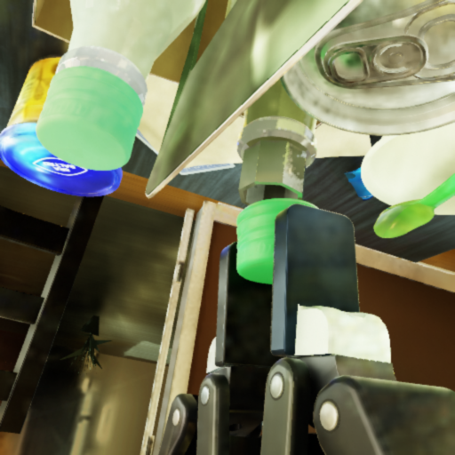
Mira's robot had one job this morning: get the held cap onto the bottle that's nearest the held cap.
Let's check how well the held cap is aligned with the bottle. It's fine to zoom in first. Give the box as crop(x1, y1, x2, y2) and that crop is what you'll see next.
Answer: crop(220, 150, 380, 310)
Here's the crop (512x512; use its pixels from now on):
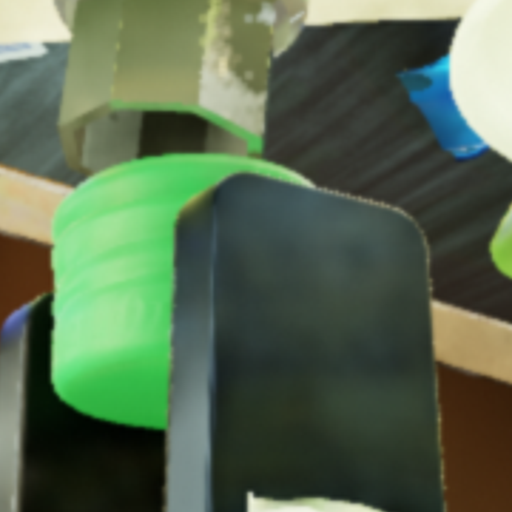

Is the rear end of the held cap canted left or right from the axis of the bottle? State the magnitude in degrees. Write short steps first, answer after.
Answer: Leading end at (192, 206)
10 mm back along its center line: (194, 308)
If it were straight, that would be at (182, 306)
The difference has a component of 12.7 px right
At about 11.23 px/mm, that's 12.7 / 11.23 = 1.1 mm
Its rear end leans asin(1.1 / 10) = 6° that way, so its leading end points left
=> Right, 6 degrees

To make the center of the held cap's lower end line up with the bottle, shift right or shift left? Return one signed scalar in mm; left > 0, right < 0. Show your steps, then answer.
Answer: Leading end at (192, 206), bottle at (161, 153)
Gap along the axis ≈ 6.6 mm
Pushed straight on, it lands at (199, 143)
Its miss has a component of 36.7 px right
Scale that way ≈ 10.59 px/mm
Offset = 36.7 / 10.59 = 3.5 mm
=> 3.5

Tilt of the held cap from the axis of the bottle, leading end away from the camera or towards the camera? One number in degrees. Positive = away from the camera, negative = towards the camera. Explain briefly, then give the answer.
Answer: Leading end at (192, 206)
10 mm back along its center line: (194, 308)
If it were straight, that would be at (182, 306)
The difference has a component of 1.8 px away from the camera
At about 4.22 px/mm, that's 1.8 / 4.22 = 0.4 mm
Its rear end leans asin(0.4 / 10) = 2° that way, so its leading end points towards the camera
=> -2

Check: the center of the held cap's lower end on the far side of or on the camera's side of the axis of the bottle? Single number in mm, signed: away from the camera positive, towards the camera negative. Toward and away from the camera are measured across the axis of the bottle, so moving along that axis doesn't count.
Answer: -2.7

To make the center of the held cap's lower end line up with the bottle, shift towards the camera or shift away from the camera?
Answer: Away

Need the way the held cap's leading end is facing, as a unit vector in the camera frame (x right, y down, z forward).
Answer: [0.03, -0.93, 0.37]

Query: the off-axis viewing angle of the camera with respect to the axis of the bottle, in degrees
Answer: 62 degrees
